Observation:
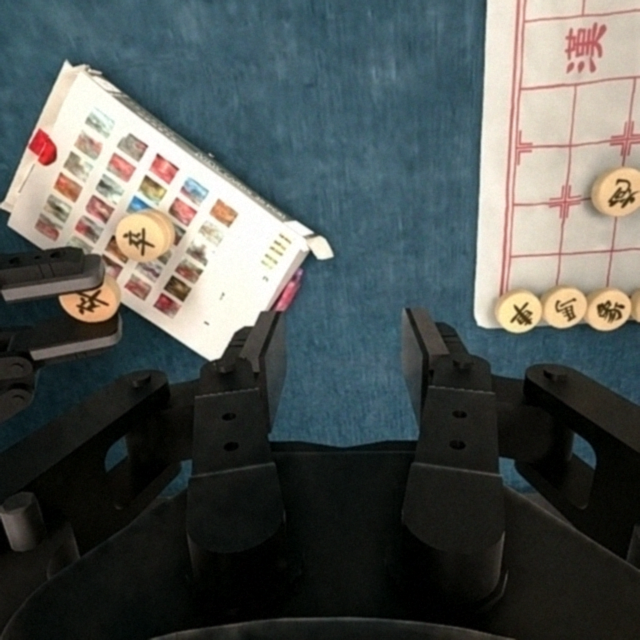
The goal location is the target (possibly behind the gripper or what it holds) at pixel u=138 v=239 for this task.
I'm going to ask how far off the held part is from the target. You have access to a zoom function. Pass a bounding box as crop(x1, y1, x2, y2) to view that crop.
crop(50, 180, 220, 350)
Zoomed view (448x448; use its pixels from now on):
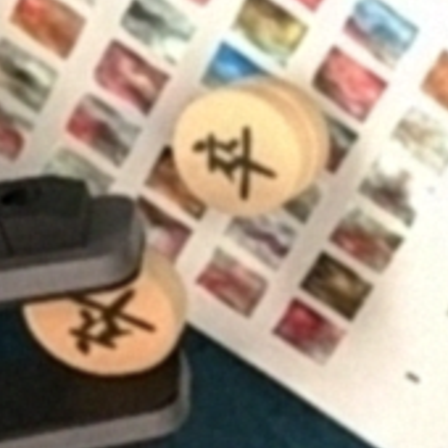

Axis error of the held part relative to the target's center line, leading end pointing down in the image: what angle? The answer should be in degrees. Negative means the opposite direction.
-14.8

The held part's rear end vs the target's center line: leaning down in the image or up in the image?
down

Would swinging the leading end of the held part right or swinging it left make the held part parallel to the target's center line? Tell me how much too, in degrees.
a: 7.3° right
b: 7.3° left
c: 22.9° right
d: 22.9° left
a

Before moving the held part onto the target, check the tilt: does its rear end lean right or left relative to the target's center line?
right

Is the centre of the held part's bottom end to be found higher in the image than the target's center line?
no

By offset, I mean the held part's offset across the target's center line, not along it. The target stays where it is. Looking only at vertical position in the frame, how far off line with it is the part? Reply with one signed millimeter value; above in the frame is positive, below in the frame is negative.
-17.2 mm

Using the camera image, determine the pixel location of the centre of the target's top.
(234, 155)

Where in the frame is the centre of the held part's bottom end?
(115, 289)

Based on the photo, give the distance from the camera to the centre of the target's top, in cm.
28.0 cm

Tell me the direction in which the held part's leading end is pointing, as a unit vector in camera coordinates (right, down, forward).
[-0.09, -0.59, 0.80]

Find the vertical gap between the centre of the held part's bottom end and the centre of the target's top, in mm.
31.8 mm

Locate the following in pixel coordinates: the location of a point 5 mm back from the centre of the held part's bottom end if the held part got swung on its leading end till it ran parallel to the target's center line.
(102, 297)

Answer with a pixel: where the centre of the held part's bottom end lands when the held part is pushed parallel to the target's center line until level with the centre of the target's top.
(188, 240)

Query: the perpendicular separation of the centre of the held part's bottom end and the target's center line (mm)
20.8 mm
